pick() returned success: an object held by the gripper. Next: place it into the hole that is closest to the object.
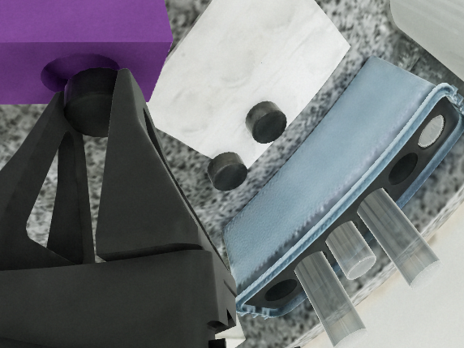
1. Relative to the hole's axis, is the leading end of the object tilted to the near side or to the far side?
far side
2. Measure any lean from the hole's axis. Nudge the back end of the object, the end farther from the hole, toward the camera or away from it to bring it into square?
Away from it
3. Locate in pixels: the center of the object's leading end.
(100, 91)
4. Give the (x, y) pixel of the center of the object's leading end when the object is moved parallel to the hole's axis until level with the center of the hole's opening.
(99, 72)
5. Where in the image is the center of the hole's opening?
(81, 76)
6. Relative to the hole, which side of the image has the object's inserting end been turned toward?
Right
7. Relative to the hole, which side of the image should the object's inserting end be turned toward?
Left
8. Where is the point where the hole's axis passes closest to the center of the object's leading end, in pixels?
(82, 94)
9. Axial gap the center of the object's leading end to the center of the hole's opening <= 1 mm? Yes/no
no
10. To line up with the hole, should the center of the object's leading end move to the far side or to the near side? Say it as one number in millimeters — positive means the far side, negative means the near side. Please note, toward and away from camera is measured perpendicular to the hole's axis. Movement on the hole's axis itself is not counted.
1.4
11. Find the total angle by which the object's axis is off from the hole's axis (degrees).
13.3
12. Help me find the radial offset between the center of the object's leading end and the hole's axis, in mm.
7.3
